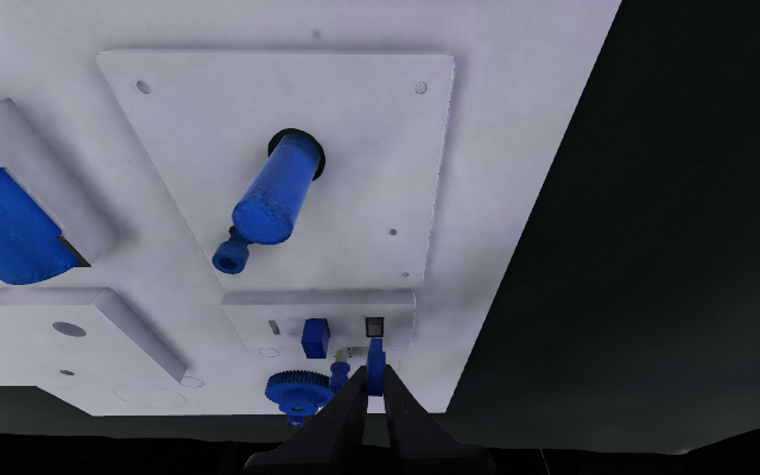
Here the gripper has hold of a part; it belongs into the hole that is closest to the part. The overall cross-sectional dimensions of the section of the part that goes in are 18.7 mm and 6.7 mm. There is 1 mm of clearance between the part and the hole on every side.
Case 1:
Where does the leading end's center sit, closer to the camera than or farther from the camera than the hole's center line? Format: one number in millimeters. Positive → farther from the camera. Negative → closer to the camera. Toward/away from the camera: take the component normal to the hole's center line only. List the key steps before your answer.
Leading end at [374, 346], hole at [374, 327]
Gap along the axis ≈ 14.3 mm
Pushed straight in, it lands at [374, 325]
Its miss has a component of 2.4 px closer to the camera
Scale that way ≈ 0.85 px/mm
Offset = 2.4 / 0.85 = 2.8 mm
Final answer: -2.8
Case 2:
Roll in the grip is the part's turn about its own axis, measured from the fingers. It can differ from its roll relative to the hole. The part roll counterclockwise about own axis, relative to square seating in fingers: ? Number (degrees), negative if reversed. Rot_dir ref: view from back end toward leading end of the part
-11
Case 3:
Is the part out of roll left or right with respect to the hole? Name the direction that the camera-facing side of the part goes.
right
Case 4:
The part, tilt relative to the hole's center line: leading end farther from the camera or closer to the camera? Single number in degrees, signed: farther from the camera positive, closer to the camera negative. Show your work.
Leading end at [374, 346]
20 mm back along its center line: [374, 380]
If it were straight, that would be at [374, 380]
The difference has a component of 0.2 px closer to the camera
At about 0.77 px/mm, that's 0.2 / 0.77 = 0.3 mm
Its back end leans asin(0.3 / 20) = 1° that way, so its leading end points farther from the camera
Final answer: 1
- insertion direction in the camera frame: [-0.01, -0.65, 0.76]
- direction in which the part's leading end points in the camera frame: [-0.01, -0.64, 0.77]
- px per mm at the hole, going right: 1.5
